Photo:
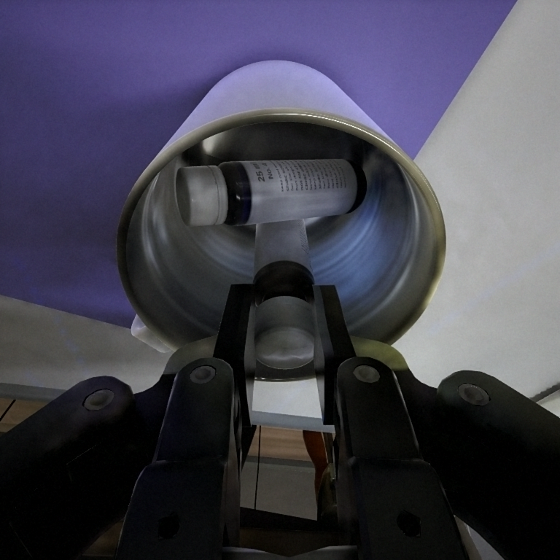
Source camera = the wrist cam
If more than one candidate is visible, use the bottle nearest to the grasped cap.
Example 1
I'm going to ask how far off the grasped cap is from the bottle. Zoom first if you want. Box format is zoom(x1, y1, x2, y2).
zoom(230, 260, 350, 380)
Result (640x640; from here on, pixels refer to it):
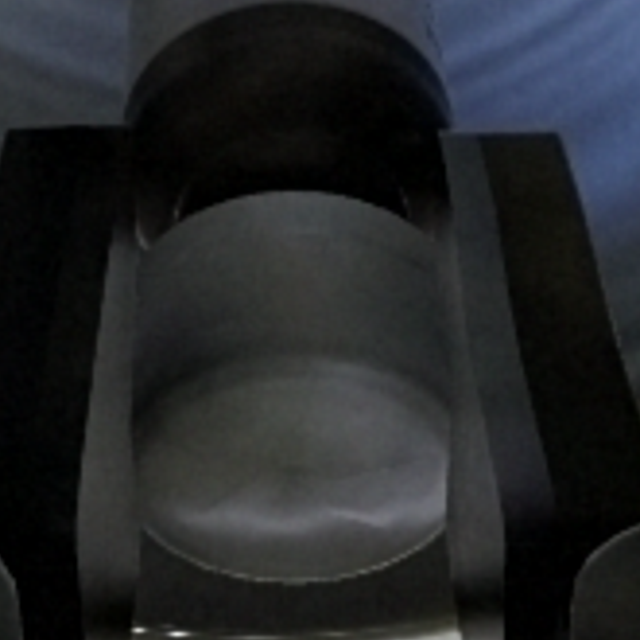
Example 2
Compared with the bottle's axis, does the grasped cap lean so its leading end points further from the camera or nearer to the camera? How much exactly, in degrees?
nearer, 3°
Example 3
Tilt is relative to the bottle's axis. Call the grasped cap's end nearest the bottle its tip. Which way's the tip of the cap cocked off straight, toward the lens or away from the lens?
Toward
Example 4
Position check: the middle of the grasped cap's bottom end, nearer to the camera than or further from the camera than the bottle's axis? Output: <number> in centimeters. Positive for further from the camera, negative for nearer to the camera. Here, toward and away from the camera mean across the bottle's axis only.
-0.2
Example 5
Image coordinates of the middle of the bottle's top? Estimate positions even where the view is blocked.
[293, 270]
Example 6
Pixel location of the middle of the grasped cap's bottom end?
[292, 310]
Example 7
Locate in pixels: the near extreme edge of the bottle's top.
[289, 175]
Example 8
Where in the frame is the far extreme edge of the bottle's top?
[298, 357]
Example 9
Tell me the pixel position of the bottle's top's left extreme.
[173, 276]
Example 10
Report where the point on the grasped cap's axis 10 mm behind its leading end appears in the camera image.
[294, 434]
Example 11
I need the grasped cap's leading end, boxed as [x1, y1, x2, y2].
[124, 187, 459, 420]
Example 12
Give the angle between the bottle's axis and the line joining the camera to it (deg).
42°
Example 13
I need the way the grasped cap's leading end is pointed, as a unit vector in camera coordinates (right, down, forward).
[0.00, -0.65, 0.76]
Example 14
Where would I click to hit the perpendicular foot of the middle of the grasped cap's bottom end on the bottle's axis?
[297, 328]
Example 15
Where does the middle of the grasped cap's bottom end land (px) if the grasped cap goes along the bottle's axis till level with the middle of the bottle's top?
[289, 253]
